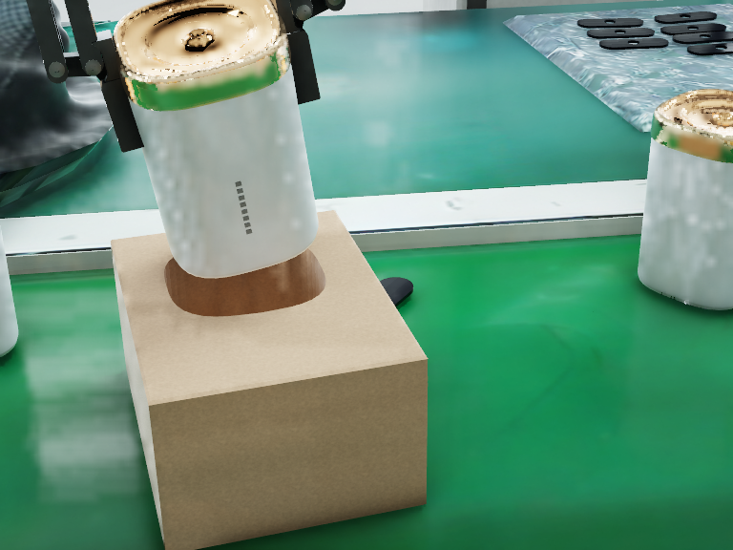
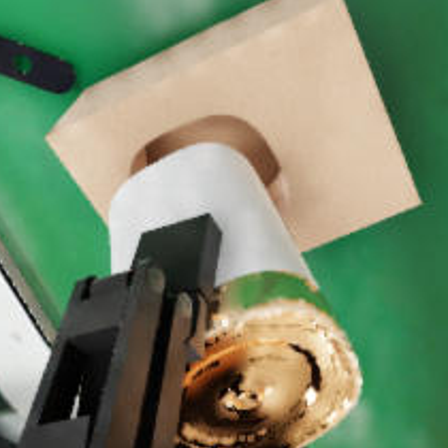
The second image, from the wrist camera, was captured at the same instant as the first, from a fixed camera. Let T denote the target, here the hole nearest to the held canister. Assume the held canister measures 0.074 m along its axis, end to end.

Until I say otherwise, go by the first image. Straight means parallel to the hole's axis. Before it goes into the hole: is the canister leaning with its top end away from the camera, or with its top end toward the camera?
toward

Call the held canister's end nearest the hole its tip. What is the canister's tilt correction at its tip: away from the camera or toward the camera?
The tip needs 12° toward the camera.

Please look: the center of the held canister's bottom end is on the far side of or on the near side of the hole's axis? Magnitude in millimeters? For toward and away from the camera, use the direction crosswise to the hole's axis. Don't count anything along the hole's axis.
far side, 4.8 mm

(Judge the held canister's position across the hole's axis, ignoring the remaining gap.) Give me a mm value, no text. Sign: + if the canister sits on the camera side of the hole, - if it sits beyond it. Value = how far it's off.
-4.8

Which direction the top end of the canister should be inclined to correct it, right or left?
It should be inclined to the right.

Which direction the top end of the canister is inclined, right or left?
It is inclined to the left.
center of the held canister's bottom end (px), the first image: (242, 228)
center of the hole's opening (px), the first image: (244, 275)
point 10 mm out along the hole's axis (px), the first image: (242, 248)
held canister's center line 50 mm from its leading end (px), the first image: (213, 100)
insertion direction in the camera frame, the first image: [0.01, 0.88, 0.47]
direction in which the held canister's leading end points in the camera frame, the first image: [0.11, 0.75, 0.65]
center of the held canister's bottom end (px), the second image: (194, 213)
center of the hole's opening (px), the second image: (210, 189)
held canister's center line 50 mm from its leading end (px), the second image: (226, 322)
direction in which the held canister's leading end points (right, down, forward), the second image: [-0.27, -0.47, 0.84]
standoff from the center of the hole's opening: 15.0 mm
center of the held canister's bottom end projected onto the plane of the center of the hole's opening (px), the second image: (197, 192)
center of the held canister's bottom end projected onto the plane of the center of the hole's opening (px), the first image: (244, 268)

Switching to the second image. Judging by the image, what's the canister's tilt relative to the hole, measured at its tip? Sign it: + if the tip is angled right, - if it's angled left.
-14°

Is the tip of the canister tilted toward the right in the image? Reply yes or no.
no
